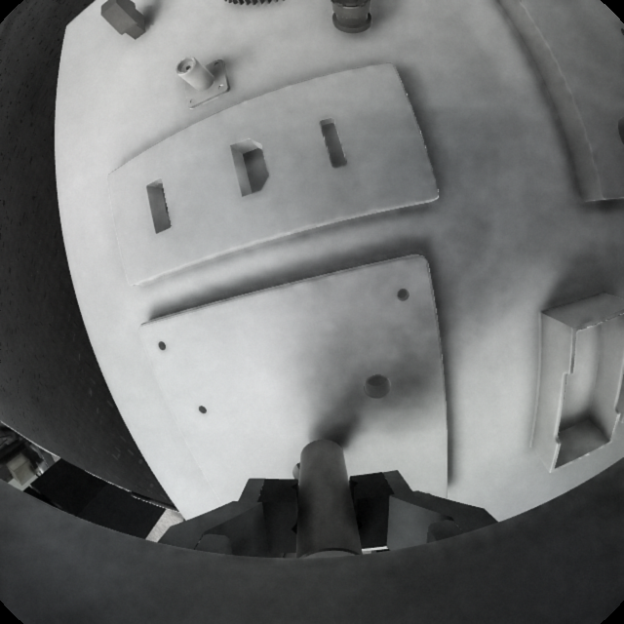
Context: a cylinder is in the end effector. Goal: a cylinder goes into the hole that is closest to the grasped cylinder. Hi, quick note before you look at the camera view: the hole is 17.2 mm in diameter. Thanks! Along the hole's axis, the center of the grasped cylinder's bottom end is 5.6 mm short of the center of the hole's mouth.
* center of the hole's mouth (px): (313, 475)
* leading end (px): (322, 456)
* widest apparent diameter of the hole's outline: 41 px
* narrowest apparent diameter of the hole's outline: 27 px
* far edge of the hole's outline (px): (310, 487)
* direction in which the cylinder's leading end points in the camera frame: [-0.01, -0.12, 0.99]
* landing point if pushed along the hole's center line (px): (323, 447)
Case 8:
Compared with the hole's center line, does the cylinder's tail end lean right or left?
right
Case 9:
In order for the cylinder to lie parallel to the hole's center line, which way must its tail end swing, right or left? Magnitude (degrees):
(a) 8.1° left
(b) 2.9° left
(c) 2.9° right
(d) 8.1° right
a
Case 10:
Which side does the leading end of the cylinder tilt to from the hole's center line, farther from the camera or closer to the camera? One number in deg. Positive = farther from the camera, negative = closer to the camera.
8.0
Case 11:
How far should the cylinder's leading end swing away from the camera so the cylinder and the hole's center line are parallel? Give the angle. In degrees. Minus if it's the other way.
-8.0
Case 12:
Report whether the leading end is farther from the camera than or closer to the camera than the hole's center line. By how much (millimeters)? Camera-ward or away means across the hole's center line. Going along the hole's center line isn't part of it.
17 mm closer
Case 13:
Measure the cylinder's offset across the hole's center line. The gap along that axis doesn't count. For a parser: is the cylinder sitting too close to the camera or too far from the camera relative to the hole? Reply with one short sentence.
It is too close to the camera.
